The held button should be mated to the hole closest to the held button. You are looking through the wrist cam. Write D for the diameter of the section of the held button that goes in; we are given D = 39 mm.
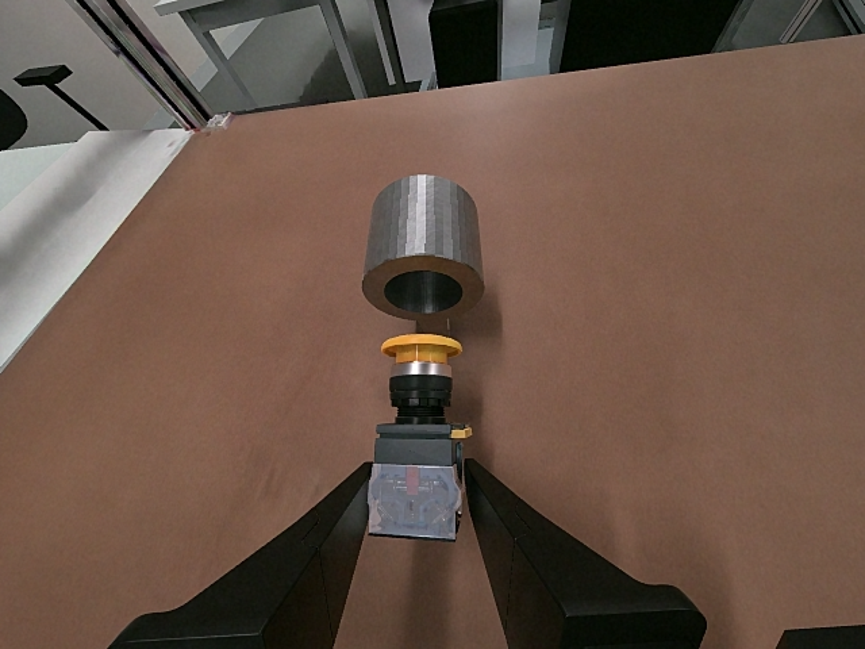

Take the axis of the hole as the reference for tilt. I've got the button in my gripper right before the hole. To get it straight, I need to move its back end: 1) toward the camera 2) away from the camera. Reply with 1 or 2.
1
